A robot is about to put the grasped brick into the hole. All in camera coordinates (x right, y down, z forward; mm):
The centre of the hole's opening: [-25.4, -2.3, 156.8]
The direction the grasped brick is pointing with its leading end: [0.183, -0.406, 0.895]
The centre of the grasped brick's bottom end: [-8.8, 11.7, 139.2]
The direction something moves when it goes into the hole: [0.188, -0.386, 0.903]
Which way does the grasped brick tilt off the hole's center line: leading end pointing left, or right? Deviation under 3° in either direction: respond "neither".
neither
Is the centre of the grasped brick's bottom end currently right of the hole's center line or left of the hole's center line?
right
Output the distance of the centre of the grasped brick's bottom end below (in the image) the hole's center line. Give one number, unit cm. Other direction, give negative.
0.59
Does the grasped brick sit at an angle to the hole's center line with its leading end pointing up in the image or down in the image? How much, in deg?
1° up
